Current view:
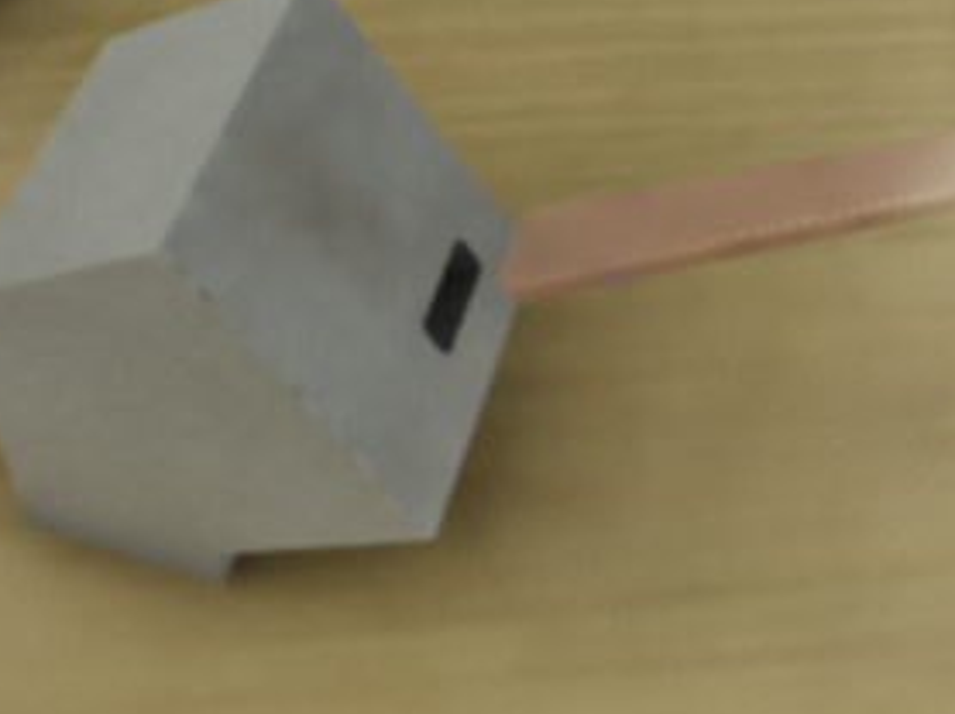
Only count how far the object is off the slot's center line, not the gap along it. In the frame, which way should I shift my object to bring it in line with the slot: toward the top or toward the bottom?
bottom
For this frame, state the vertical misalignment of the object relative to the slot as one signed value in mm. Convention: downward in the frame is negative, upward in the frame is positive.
+3.0 mm
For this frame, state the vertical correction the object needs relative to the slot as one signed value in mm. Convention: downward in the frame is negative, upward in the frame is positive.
-3.0 mm
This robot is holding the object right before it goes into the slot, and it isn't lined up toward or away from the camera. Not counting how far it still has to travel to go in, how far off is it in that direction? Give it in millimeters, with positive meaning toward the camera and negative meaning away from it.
+8.5 mm
